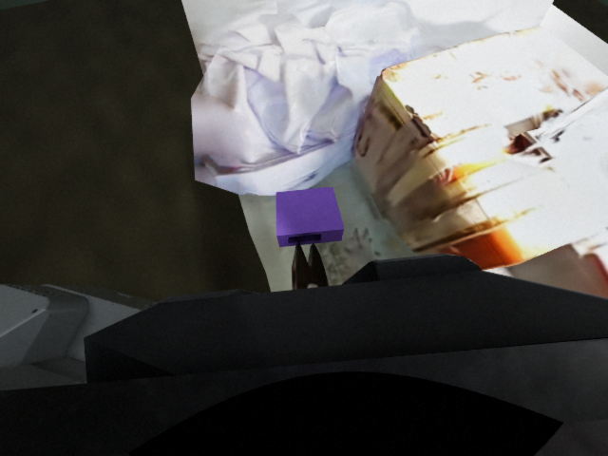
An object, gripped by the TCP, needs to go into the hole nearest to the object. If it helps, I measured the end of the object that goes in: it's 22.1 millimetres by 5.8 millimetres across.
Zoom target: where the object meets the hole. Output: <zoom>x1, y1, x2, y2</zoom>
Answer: <zoom>250, 220, 350, 320</zoom>
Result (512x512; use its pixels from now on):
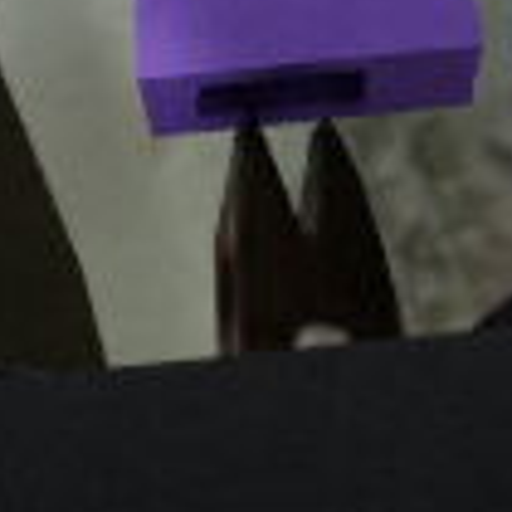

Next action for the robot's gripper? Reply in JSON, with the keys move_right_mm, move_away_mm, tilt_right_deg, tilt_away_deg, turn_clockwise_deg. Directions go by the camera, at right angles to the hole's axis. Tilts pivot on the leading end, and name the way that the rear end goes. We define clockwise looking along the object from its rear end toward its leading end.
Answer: {"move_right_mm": 0.1, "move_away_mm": -0.4, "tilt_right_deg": 0, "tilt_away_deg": 0, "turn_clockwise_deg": -24}

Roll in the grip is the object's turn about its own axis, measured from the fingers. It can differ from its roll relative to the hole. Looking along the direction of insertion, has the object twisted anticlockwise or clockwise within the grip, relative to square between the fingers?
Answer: clockwise

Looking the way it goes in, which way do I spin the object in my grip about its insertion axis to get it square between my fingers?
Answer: Counterclockwise
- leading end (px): (282, 118)
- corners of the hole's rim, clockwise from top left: (192, 87), (366, 69), (365, 100), (198, 118)
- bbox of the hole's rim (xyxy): [192, 69, 366, 118]
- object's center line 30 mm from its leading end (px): (309, 327)
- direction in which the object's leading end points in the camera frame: [-0.10, -0.78, 0.62]
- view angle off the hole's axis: 55 deg
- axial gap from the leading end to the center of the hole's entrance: 4 mm
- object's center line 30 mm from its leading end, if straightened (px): (307, 328)
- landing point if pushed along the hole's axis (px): (280, 95)
